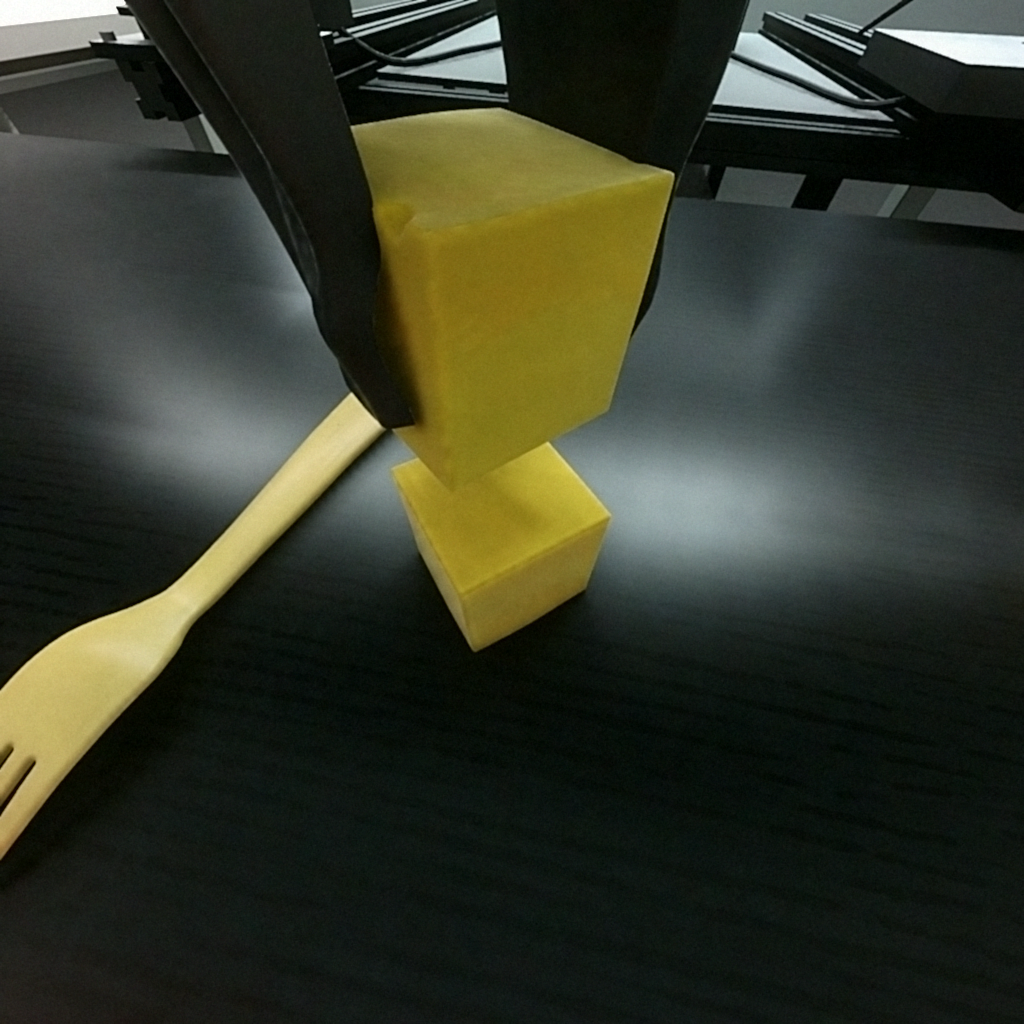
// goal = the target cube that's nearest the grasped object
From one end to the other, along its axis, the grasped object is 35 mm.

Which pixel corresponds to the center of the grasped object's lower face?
x=477, y=398
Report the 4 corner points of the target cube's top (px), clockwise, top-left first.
x=388, y=465, x=526, y=413, x=615, y=515, x=457, y=595
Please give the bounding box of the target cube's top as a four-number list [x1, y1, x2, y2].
[388, 413, 615, 595]
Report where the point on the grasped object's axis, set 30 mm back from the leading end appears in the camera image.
x=471, y=197
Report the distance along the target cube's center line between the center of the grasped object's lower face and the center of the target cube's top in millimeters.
16.9 mm
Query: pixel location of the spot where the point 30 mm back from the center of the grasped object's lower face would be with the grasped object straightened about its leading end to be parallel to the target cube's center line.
x=466, y=198
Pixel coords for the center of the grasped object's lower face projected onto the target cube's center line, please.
x=497, y=426
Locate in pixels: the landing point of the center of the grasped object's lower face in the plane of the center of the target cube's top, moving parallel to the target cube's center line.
x=481, y=461
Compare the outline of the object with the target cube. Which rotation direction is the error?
Counterclockwise
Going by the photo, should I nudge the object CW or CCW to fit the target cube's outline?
Nudge it 7.7° CW.
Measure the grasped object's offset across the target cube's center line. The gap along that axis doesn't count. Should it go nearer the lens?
Yes
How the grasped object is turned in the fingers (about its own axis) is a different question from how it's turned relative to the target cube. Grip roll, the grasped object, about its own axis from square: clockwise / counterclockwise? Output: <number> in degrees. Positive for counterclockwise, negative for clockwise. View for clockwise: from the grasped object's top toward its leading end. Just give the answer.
+7.8
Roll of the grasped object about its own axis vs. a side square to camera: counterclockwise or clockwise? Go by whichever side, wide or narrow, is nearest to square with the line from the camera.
counterclockwise
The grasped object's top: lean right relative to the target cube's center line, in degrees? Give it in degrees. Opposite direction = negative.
+1.0
